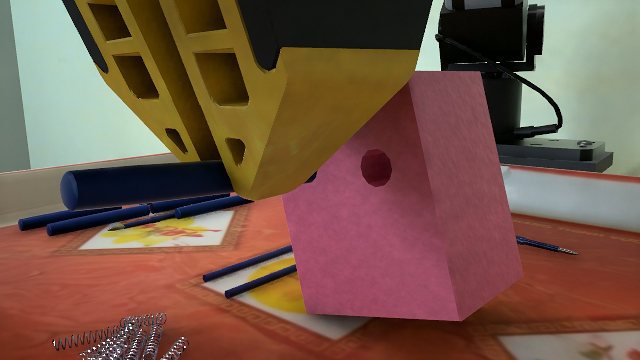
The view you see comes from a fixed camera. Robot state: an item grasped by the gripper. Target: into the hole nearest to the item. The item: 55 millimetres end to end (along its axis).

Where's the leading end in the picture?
(308, 168)

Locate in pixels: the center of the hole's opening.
(375, 167)

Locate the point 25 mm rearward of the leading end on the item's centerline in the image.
(221, 176)

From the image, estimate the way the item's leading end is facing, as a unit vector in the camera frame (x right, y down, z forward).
[0.68, -0.08, 0.73]

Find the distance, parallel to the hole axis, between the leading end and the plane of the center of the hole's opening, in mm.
24.2 mm

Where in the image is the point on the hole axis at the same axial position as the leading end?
(314, 181)

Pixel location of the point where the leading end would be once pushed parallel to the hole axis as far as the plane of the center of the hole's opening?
(370, 157)

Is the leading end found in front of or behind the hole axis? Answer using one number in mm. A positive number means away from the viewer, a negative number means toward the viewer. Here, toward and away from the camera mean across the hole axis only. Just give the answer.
1.1

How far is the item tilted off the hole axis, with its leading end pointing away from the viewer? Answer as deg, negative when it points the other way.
1

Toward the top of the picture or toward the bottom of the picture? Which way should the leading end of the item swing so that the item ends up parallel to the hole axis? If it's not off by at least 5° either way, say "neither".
neither

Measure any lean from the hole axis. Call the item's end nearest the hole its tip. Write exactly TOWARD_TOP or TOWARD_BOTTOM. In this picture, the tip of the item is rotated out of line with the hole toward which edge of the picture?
TOWARD_BOTTOM

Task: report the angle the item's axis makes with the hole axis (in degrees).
4
